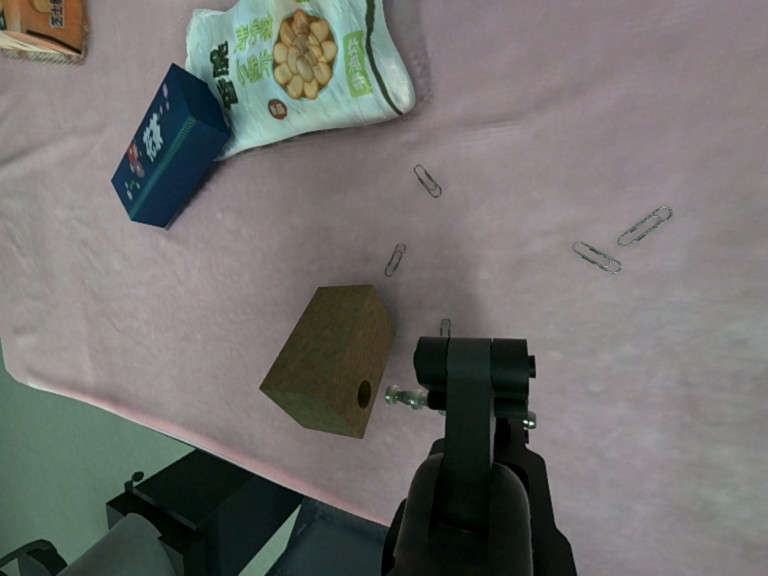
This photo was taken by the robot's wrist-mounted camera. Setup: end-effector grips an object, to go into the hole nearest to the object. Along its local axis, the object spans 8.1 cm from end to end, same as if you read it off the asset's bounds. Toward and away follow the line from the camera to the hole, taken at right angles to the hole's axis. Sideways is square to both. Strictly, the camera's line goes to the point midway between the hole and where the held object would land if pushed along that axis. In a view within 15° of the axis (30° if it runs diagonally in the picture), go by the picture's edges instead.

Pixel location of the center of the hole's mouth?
(364,394)

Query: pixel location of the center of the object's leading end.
(389,394)

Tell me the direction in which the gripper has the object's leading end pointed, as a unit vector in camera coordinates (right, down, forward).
[-0.86, 0.01, 0.50]

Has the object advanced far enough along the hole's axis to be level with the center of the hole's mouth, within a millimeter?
No

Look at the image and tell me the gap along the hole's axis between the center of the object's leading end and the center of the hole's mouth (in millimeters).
15.7

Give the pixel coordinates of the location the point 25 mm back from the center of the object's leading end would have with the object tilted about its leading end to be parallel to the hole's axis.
(428,398)

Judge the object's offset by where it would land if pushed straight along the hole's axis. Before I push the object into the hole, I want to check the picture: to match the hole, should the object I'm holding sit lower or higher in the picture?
lower

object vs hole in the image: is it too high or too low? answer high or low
high

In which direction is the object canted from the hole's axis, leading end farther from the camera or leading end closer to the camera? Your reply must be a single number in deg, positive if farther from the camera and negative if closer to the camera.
5

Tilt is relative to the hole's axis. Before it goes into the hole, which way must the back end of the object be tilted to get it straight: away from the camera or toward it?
The back end must be tilted 5° away from the camera.

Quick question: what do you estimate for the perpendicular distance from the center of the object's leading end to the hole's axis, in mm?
2.5
